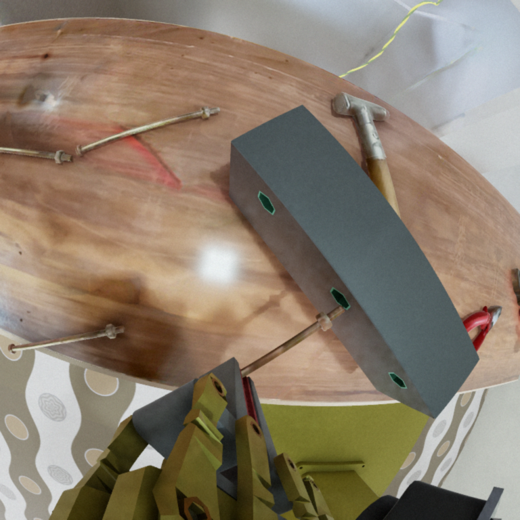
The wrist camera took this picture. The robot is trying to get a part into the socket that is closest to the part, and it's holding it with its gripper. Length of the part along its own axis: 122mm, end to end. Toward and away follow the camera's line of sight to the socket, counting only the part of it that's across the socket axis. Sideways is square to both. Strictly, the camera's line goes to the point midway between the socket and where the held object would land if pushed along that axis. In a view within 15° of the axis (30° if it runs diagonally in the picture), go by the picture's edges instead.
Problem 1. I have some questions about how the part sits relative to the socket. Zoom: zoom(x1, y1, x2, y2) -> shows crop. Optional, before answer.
zoom(280, 280, 380, 380)
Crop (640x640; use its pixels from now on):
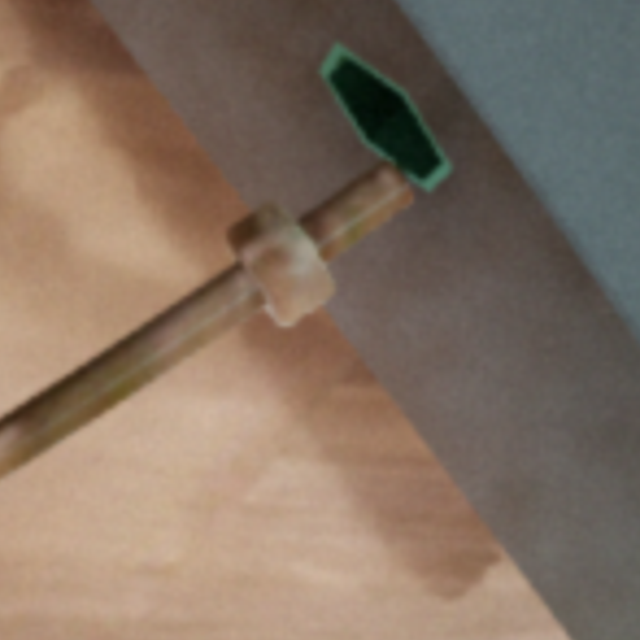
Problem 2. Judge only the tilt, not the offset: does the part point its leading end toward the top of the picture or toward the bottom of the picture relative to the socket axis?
down
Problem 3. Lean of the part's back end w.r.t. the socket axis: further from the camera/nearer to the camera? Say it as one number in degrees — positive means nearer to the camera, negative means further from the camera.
-6
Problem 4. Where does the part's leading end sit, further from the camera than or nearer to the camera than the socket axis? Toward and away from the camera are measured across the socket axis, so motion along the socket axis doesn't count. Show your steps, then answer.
Leading end at (398,179), socket at (383,118)
Gap along the axis ≈ 1.8 mm
Pushed straight in, it lands at (413,166)
Its miss has a component of 9.4 px further from the camera
Scale that way ≈ 3.92 px/mm
Offset = 9.4 / 3.92 = 2.4 mm
=> further
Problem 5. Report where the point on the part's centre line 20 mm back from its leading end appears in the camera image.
(202,316)
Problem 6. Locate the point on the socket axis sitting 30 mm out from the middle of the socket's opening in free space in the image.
(110,355)
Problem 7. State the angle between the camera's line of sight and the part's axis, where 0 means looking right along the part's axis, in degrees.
77
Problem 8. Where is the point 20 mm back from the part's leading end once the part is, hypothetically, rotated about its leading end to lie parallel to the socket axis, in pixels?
(221,336)
